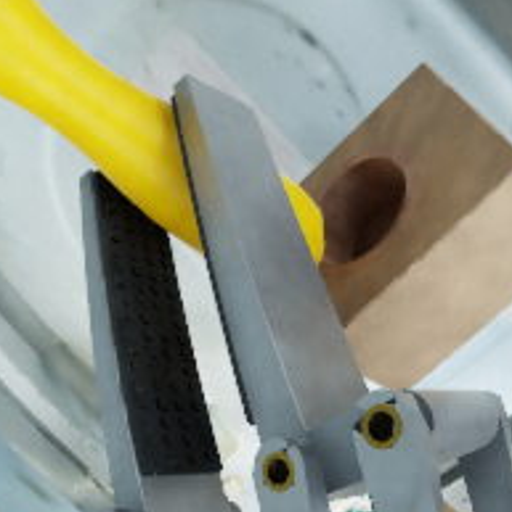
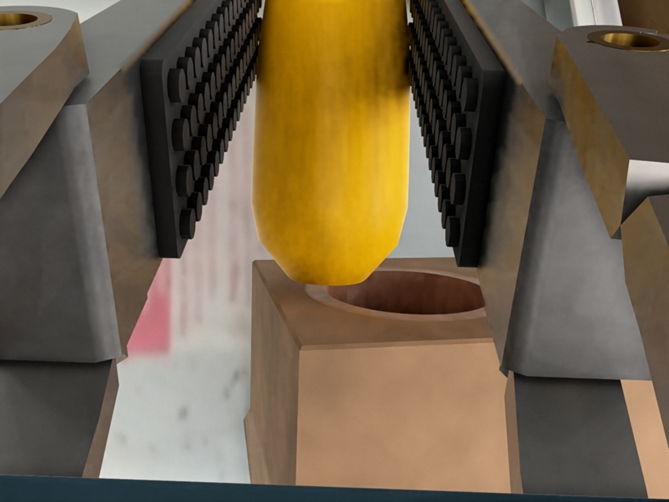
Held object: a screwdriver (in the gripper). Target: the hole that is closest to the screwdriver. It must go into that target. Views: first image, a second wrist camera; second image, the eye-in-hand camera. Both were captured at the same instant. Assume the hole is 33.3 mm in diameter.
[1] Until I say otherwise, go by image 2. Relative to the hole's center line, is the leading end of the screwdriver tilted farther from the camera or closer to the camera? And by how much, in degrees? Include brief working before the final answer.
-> If it were straight, the screwdriver would be seen about 76° from end-on
It's seen about 78° from end-on
Its back end leans 78 - 76 = 2° farther from the camera, so its leading end points closer to the camera
=> 2° closer
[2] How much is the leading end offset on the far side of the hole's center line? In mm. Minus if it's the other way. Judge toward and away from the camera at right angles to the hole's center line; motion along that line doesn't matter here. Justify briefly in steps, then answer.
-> Image 2: leading end at (327, 277), hole at (407, 290)
Image 1: leading end at (304, 256), hole at (355, 209)
Let g be the gap along the axis, d the offset away from image 2's camera, and s the offset to the right in image 2
s ≈ -15.5 mm
In image 2 it looks 1.4 mm out along the axis: 0.97 g + 0.25 d + 0.01 s = 1.4
In image 1 it looks 18.4 mm across the axis (down is positive): -0.51 d - 0.86 s = 18.4
Solving: g = 4.2 mm, d = -9.9 mm
=> -9.9
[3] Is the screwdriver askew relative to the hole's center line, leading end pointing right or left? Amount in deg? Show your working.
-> Leading end at (327, 277)
30 mm back along its center line: (330, 113)
If it were straight, that would be at (333, 113)
The difference has a component of 2.9 px left
At about 5.6 px/mm, that's 2.9 / 5.6 = 0.5 mm
Its back end leans asin(0.5 / 30) = 1° that way, so its leading end points right
=> 1° right
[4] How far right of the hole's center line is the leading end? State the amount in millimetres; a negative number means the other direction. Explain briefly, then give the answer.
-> Leading end at (327, 277), hole at (407, 290)
Gap along the axis ≈ 4.2 mm
Pushed straight in, it lands at (326, 299)
Its miss has a component of 80.3 px left
Scale that way ≈ 5.18 px/mm
Offset = 80.3 / 5.18 = 15.5 mm
=> -15.5
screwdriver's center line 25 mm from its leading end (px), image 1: (234, 209)
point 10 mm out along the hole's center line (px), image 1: (331, 190)
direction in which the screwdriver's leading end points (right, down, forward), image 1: [0.68, 0.54, 0.50]
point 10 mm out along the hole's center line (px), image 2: (410, 240)
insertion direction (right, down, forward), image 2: [-0.04, 0.98, 0.20]
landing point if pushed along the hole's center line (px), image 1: (315, 263)
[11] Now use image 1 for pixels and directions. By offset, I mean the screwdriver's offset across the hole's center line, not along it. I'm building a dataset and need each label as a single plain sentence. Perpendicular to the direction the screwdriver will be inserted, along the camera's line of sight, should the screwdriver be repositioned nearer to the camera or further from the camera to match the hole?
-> It should be repositioned nearer to the camera.
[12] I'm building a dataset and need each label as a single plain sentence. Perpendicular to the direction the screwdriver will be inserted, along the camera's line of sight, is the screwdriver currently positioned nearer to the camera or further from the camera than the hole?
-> It is positioned further from the camera.
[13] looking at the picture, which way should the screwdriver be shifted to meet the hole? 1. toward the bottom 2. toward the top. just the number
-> 2
